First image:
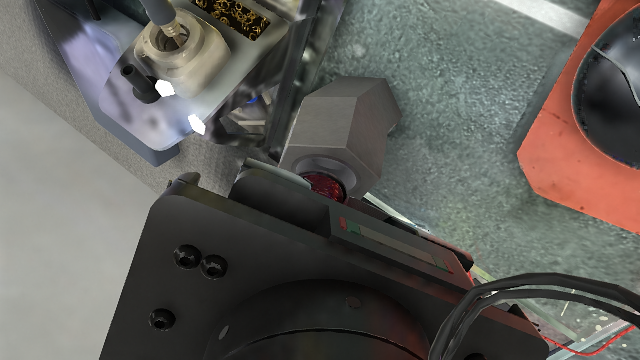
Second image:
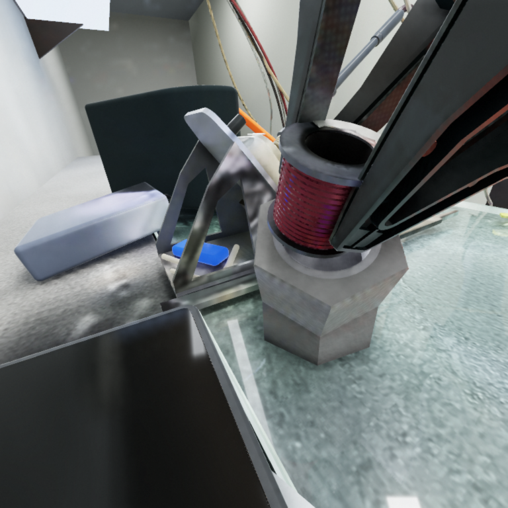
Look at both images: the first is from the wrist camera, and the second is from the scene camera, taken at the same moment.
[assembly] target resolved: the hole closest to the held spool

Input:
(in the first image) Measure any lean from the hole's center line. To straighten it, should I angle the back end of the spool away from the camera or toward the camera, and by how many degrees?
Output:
Away from the camera, 13 degrees

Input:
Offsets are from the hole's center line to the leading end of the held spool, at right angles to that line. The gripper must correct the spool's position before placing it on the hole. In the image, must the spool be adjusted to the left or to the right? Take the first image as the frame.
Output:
To the right

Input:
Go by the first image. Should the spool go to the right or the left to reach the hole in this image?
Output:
The right

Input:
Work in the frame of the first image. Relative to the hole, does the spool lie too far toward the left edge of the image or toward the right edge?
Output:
It lies too far toward the left edge.

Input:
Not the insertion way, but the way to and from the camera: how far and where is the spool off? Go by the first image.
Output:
4.7 mm too far from the camera

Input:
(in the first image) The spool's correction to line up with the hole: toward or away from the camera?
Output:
Toward

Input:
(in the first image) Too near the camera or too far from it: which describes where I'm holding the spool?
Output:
Too far from it.
